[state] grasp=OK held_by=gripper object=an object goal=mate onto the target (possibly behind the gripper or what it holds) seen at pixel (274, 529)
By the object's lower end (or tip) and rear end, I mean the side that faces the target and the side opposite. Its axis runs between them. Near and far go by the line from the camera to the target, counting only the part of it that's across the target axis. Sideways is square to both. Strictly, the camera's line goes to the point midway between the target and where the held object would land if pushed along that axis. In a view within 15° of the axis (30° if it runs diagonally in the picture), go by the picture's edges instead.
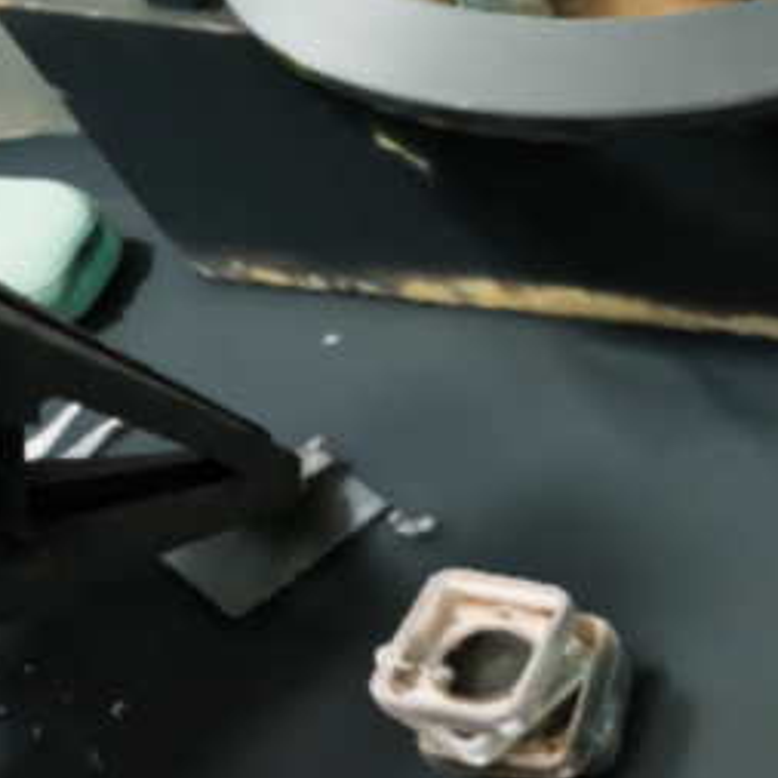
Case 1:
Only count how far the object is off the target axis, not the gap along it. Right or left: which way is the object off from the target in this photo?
It's off to the right.
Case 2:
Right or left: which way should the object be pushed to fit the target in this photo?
It should be pushed to the left.
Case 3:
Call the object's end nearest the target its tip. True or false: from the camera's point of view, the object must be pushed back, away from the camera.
False
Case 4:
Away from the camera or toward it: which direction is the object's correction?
Toward the camera.
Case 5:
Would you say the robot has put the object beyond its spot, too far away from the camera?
Yes
